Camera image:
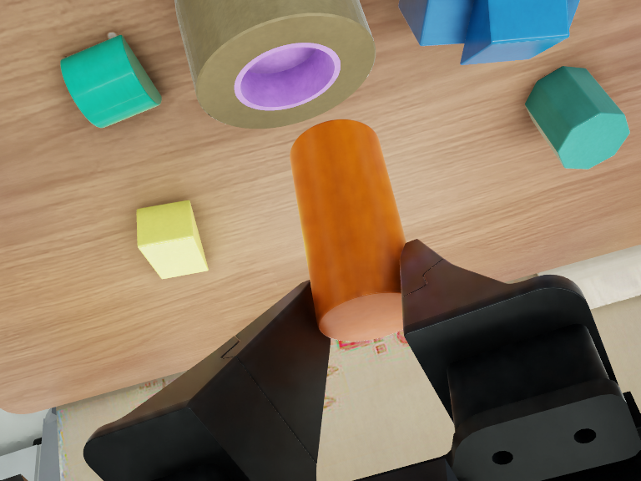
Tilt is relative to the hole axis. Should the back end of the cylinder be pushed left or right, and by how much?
Right, 5°

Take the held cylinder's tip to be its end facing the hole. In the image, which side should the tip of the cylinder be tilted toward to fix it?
Left

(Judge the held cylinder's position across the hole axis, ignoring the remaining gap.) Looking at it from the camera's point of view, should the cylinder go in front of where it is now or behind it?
behind

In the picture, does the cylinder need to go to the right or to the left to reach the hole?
It needs to go to the left.

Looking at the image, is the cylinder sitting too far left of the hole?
No

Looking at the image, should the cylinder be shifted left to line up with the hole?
Yes

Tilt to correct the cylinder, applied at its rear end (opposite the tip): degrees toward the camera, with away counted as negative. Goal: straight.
-14°
